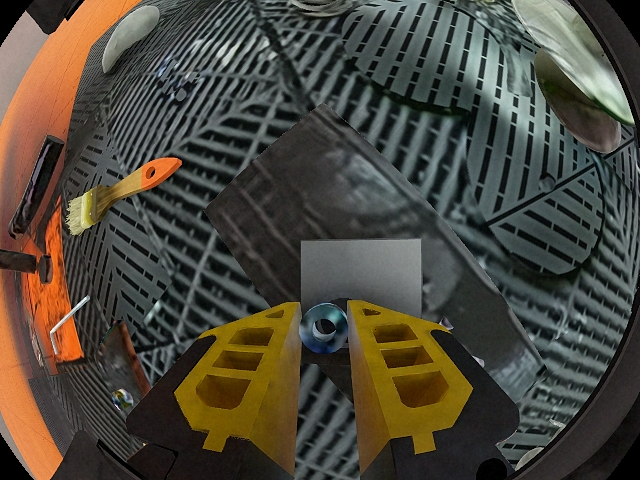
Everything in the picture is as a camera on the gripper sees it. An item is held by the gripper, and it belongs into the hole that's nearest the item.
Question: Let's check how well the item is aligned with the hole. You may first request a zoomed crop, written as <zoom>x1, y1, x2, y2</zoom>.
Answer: <zoom>260, 230, 420, 390</zoom>
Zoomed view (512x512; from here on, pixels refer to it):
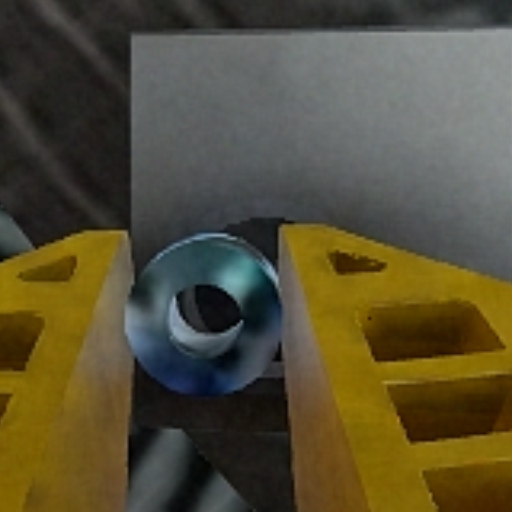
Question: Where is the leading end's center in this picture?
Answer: [211, 300]
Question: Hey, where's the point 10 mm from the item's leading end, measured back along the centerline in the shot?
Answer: [205, 316]
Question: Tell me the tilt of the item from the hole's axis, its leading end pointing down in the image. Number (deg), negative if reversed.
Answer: +3
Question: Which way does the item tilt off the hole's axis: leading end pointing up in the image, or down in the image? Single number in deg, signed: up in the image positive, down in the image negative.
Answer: -3
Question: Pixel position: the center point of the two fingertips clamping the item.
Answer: [205, 262]
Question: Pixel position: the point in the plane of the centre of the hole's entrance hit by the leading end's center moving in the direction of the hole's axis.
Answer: [221, 286]
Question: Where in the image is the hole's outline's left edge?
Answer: [183, 297]
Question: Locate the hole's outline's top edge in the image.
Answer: [267, 216]
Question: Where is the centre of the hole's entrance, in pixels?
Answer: [266, 299]
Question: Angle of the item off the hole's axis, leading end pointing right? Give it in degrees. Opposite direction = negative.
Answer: -5
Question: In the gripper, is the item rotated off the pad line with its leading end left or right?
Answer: right
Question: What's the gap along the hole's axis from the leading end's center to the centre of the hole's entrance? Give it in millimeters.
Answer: Hard to tell from nearly end-on: roughly 0 to 10 mm. A side view would help.
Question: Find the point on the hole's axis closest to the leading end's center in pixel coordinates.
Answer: [260, 314]
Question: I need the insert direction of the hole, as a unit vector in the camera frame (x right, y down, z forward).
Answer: [0.17, 0.09, 0.98]
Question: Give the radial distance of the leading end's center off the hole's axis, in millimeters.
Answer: 7
